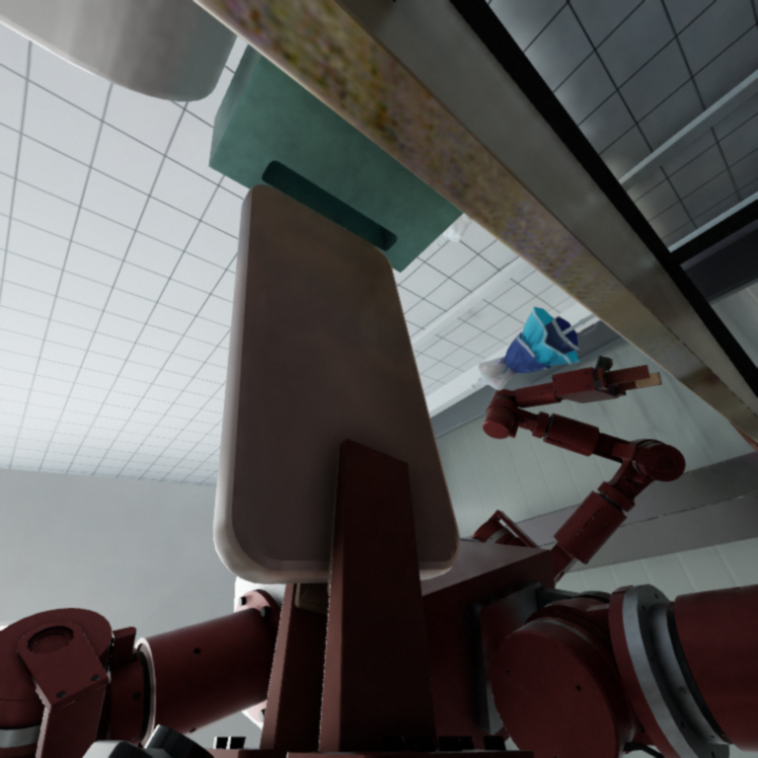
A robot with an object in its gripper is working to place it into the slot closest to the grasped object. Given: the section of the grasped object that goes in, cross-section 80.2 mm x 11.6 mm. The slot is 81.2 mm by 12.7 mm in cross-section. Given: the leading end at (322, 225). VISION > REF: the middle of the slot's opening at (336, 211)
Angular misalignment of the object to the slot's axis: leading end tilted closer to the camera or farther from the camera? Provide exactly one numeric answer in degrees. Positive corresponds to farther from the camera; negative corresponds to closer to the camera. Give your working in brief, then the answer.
If it were straight, the object would be seen about 38° from end-on
It's seen about 34° from end-on
Its back end leans 38 - 34 = 4° closer to the camera, so its leading end points farther from the camera
Final answer: 4

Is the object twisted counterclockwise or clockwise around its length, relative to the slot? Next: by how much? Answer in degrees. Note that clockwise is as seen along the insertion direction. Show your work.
Across its leading end, its midline runs from (261, 191) to (373, 253)
Matched to the slot, that would run from (262, 190) to (372, 255)
So it's rolled about 1° counterclockwise
Final answer: counterclockwise, 1°

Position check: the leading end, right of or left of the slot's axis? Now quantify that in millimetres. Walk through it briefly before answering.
Leading end at (322, 225), slot at (336, 211)
Gap along the axis ≈ 14.2 mm
Pushed straight in, it lands at (320, 208)
Its miss has a component of 16.0 px left
Scale that way ≈ 1.9 px/mm
Offset = 16.0 / 1.9 = 8.4 mm
Final answer: left, 8.4 mm

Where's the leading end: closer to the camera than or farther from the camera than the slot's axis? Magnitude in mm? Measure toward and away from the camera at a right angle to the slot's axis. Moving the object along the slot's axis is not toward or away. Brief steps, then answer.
Leading end at (322, 225), slot at (336, 211)
Gap along the axis ≈ 14.2 mm
Pushed straight in, it lands at (320, 208)
Its miss has a component of 4.8 px closer to the camera
Scale that way ≈ 1.68 px/mm
Offset = 4.8 / 1.68 = 2.9 mm
Final answer: closer, 2.9 mm
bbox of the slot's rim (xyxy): [259, 157, 400, 252]
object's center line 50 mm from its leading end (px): (330, 293)
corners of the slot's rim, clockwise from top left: (272, 157), (400, 237), (386, 252), (259, 179)
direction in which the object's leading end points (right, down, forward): [-0.15, -0.81, 0.57]
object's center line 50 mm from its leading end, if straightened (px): (330, 299)
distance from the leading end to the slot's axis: 8.9 mm
